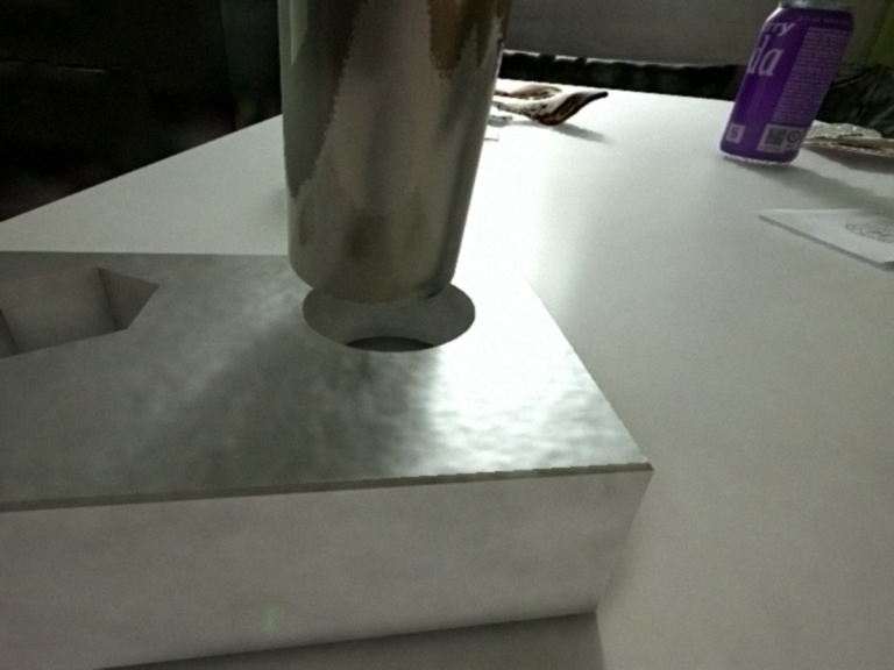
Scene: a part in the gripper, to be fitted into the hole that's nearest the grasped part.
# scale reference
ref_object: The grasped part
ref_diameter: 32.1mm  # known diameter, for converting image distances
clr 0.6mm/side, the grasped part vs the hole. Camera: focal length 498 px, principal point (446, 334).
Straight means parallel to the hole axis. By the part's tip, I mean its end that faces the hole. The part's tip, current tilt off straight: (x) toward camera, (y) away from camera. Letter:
y
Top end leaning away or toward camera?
toward
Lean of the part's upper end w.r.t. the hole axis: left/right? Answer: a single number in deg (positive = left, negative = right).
-4
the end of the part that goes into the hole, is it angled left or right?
left
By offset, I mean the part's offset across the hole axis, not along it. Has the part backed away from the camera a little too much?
Yes
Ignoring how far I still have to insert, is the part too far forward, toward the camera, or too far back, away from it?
It's too far back.
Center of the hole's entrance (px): (390, 304)
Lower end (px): (374, 258)
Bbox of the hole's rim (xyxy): [302, 269, 475, 352]
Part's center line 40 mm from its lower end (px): (395, 22)
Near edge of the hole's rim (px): (391, 352)
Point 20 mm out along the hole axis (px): (393, 203)
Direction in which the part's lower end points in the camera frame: [-0.17, 0.75, 0.63]
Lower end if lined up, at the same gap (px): (391, 269)
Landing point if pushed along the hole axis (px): (373, 292)
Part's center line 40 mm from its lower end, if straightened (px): (374, 16)
